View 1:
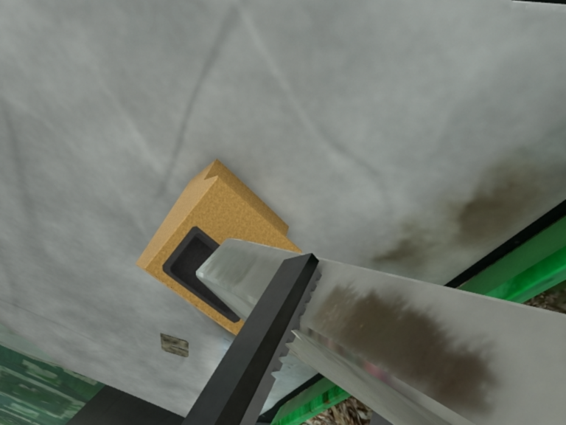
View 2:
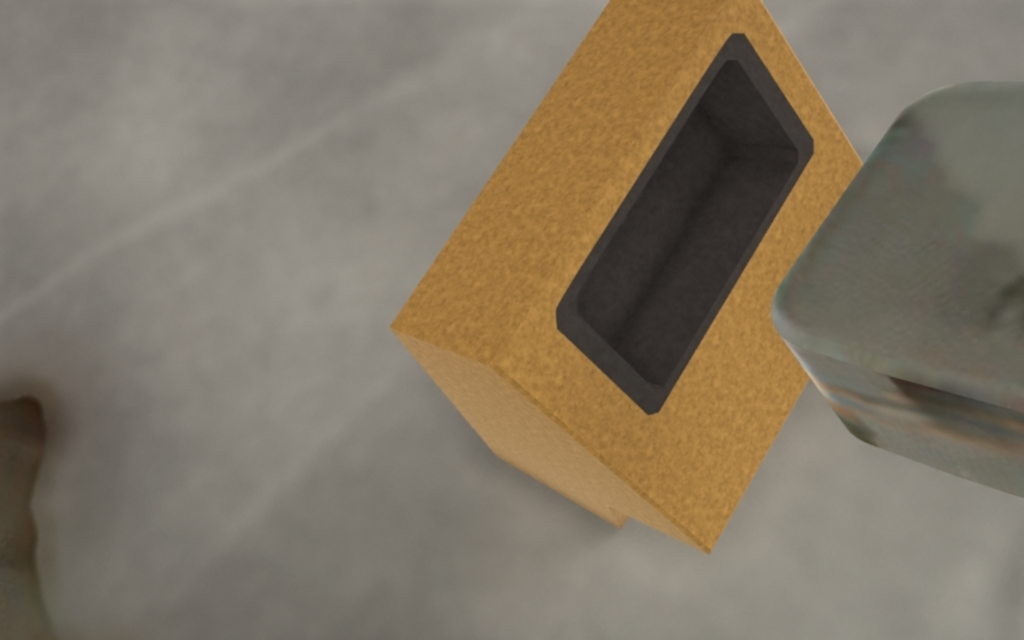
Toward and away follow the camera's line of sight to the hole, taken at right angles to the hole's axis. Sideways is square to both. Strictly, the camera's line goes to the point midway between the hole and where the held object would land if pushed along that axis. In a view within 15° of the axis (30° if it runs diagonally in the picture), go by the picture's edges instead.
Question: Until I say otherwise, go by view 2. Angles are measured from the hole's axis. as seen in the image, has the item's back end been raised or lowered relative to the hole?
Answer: it's been raised.
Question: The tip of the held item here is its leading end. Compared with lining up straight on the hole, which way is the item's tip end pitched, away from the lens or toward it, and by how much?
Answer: Away from the lens, 3.8°
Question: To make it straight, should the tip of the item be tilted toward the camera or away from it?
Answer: The tip should be tilted 3.8° toward the camera.
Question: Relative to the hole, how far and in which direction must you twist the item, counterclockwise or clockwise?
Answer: Twist it 5.7° counterclockwise.
